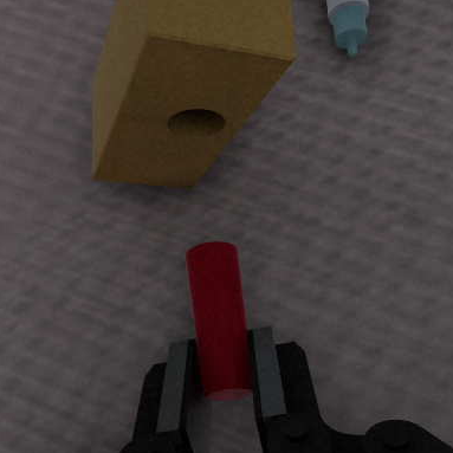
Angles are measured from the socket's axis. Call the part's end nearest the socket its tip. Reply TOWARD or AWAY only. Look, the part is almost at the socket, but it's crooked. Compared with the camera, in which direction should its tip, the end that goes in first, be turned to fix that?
TOWARD
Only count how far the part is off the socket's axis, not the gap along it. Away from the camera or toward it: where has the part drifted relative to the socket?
Away from it
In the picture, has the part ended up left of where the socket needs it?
No
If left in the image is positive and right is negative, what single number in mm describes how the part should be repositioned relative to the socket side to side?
+2.7 mm
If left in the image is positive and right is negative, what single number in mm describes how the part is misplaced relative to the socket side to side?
-2.7 mm
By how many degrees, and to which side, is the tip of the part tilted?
4° to the left
